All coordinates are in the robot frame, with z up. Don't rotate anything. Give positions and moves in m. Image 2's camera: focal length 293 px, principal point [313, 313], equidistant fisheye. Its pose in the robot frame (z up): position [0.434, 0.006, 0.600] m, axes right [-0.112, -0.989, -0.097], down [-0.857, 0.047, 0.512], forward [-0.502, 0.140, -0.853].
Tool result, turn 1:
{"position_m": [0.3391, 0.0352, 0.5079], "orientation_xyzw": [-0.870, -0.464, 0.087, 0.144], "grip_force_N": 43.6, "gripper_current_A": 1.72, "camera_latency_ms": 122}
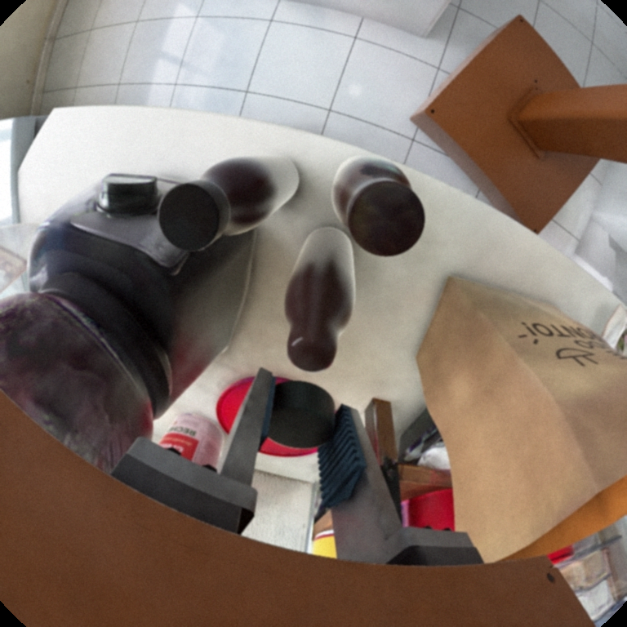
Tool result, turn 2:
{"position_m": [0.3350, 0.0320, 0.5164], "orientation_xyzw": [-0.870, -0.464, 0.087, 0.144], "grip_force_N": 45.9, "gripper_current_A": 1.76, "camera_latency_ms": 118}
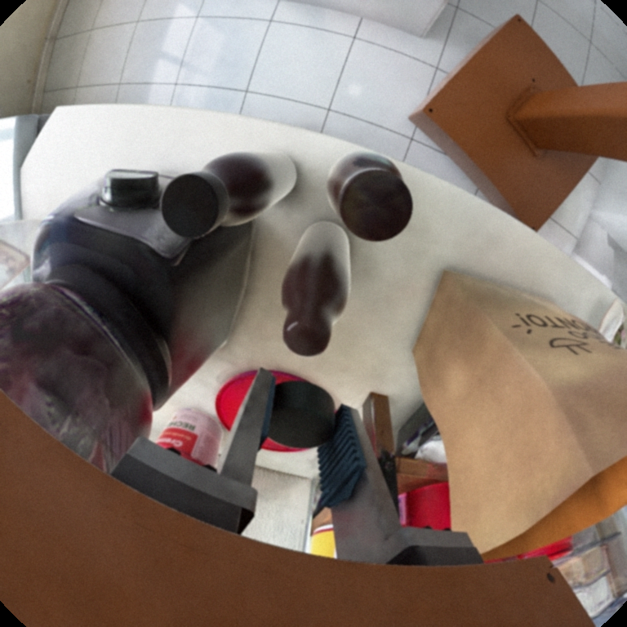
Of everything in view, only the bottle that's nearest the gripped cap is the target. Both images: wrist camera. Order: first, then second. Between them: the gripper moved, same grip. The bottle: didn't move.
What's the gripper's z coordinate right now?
0.5164 m

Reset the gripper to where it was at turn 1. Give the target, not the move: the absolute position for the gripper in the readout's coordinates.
[0.3391, 0.0352, 0.5079]

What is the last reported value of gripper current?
1.76 A

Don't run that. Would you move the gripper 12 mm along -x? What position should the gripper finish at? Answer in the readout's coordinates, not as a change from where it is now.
[0.3230, 0.0320, 0.5164]
